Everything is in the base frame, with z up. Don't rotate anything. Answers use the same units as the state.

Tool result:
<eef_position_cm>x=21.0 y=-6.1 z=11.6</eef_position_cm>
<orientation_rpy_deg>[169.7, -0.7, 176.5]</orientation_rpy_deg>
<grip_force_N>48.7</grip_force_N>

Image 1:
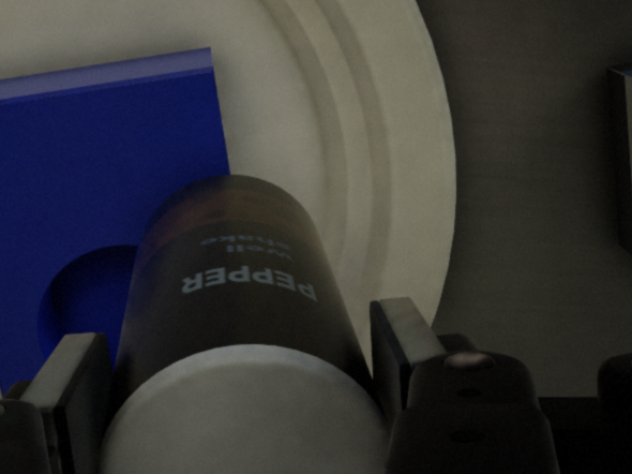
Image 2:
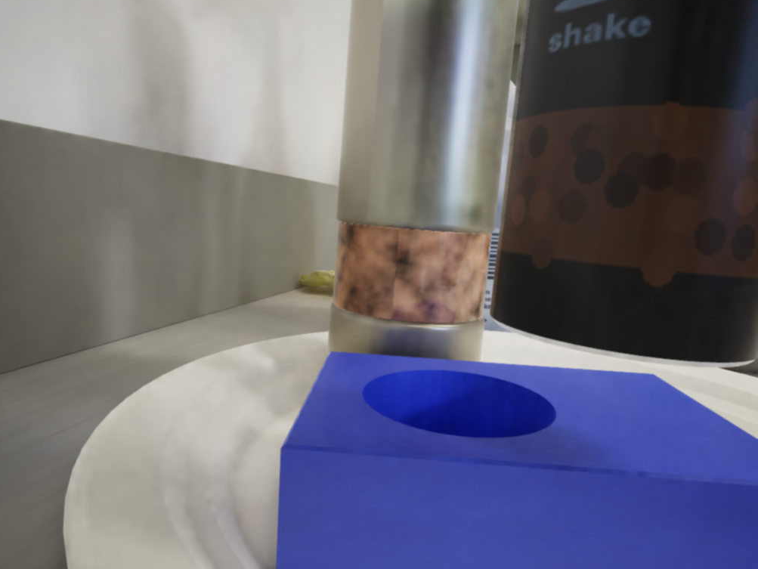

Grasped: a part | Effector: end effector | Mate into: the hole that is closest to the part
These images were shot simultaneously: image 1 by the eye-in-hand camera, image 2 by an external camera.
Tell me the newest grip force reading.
48.7 N

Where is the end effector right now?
x=21.0 y=-6.1 z=11.6
